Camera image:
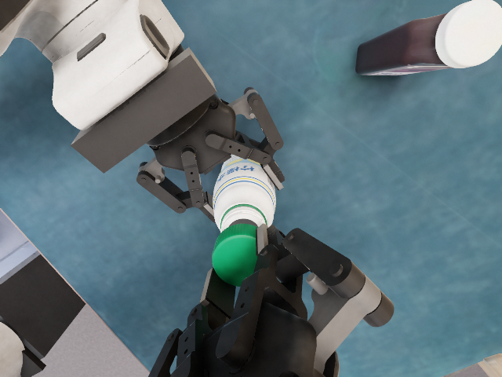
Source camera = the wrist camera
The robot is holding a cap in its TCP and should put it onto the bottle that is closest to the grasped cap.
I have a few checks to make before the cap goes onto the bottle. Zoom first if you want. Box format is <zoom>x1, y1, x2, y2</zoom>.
<zoom>190, 190, 290, 290</zoom>
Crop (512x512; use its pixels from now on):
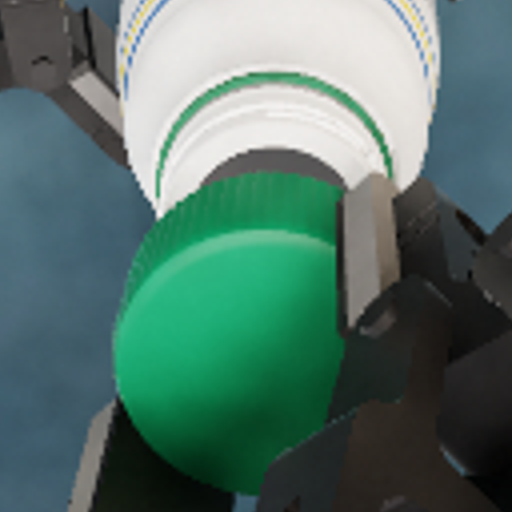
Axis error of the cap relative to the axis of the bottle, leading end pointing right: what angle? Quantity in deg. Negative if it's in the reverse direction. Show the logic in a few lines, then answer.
Leading end at (272, 305)
10 mm back along its center line: (268, 342)
If it were straight, that would be at (271, 342)
The difference has a component of 2.9 px left
At about 7.29 px/mm, that's 2.9 / 7.29 = 0.4 mm
Its rear end leans asin(0.4 / 10) = 2° that way, so its leading end points right
Answer: +2
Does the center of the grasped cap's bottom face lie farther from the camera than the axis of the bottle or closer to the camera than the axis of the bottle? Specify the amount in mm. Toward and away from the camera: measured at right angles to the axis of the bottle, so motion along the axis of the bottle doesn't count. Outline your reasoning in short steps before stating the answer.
Leading end at (272, 305), bottle at (274, 228)
Gap along the axis ≈ 11.4 mm
Pushed straight on, it lands at (272, 267)
Its miss has a component of 39.5 px farther from the camera
Scale that way ≈ 6.06 px/mm
Offset = 39.5 / 6.06 = 6.5 mm
Answer: farther, 6.5 mm
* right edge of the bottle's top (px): (389, 230)
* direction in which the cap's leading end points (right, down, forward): [0.03, -0.30, 0.95]
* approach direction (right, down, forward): [-0.01, -0.30, 0.95]
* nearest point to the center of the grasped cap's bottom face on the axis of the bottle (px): (273, 264)
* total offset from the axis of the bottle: 6.5 mm
